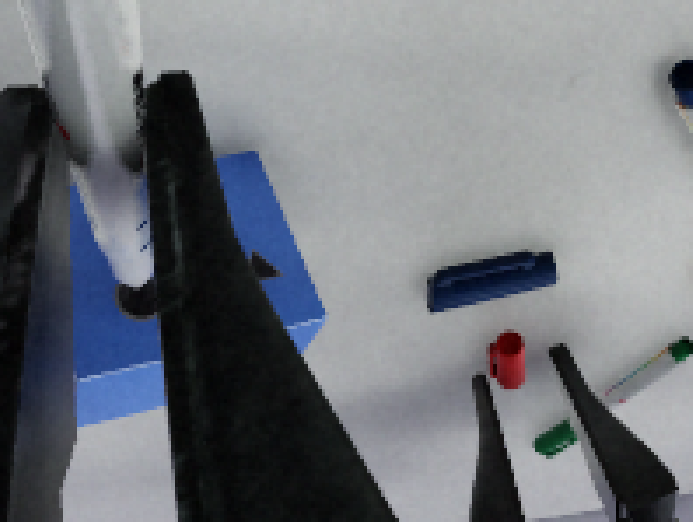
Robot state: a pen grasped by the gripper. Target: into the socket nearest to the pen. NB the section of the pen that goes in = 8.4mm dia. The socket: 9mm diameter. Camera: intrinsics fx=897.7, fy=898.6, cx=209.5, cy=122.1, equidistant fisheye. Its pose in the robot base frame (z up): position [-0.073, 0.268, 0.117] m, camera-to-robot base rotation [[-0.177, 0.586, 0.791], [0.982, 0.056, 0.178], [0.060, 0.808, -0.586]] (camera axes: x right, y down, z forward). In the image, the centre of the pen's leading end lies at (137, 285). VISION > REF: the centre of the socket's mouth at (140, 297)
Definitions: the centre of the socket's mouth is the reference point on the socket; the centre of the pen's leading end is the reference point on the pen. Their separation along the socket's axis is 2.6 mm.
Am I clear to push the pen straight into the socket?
Not yet. Swing the pen's tail end 6 degrees to the right and 14 degrees away from the viewer, pivoting on its leading end. Move the pen 1.1 mm to the right and 1.3 mm toward the viewer. Then guide it straight in.

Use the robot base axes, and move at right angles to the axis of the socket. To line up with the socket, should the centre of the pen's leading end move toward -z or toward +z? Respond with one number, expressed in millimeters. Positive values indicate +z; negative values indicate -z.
1.5

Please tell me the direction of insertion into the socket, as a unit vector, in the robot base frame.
[1.00, 0.00, 0.00]

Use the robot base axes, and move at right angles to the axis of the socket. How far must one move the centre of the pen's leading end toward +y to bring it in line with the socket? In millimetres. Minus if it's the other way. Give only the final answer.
0.8

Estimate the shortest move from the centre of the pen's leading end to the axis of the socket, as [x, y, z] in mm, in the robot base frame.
[0.0, 0.8, 1.5]

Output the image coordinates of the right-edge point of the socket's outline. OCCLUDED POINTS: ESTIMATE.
(161, 302)

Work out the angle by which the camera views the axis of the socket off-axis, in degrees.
26

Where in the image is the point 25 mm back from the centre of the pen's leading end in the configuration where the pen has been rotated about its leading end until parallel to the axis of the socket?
(152, 224)

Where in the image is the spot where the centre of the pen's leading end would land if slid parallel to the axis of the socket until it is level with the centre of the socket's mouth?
(136, 290)

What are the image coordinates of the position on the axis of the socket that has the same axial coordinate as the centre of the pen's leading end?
(141, 291)
